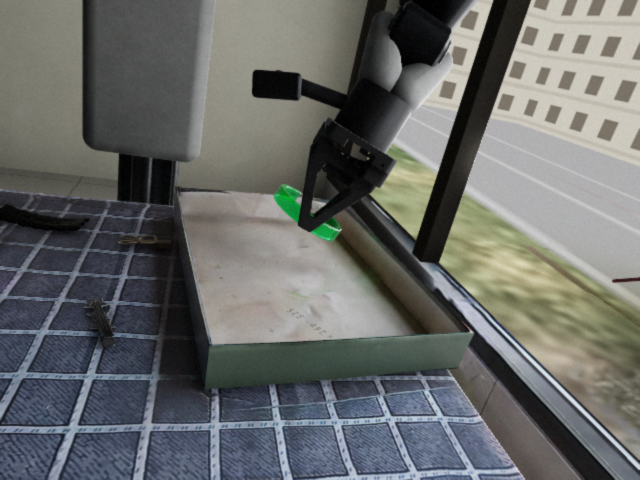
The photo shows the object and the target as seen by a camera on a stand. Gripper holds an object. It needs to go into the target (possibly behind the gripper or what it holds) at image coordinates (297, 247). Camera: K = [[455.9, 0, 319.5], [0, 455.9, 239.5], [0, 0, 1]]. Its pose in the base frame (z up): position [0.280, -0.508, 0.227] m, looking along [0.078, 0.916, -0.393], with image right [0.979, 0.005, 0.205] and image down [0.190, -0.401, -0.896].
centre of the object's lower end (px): [303, 218]
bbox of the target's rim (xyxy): [176, 187, 470, 346]
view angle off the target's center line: 65°
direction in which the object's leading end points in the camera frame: [-0.60, 0.76, 0.23]
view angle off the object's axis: 78°
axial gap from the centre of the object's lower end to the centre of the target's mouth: 17.5 mm
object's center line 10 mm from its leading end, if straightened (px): [305, 209]
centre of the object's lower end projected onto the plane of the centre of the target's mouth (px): [300, 233]
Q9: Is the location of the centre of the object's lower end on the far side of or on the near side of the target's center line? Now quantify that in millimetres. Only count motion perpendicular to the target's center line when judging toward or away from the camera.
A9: Unclear from this view: probably between 31.0 mm to the far side and 41.0 mm to the far side. I'd look again from closer, or from another side.
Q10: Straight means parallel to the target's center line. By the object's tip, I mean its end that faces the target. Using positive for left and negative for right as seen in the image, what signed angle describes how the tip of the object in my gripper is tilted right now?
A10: 25°
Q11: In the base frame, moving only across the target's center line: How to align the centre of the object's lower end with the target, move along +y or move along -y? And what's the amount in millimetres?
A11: Can't tell exactly from this view: somewhere between 41.0 mm -y and 31.0 mm -y. I'd look again from closer, or from another side.
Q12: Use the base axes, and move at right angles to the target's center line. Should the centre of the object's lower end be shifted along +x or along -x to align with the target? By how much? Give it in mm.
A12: 1.5 mm -x
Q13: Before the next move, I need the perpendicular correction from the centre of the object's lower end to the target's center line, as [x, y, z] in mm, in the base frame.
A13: [-1.5, -37.1, 0.0]
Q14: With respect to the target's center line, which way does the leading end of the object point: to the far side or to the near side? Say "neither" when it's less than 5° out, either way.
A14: near side
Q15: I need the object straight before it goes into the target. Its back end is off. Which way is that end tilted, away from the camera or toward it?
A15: Away from the camera.
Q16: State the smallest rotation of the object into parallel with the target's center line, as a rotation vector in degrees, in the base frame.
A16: [6, -25, 0]
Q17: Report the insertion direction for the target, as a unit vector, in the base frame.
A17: [0.00, 0.00, -1.00]
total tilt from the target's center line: 26°
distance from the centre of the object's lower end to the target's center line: 37.1 mm
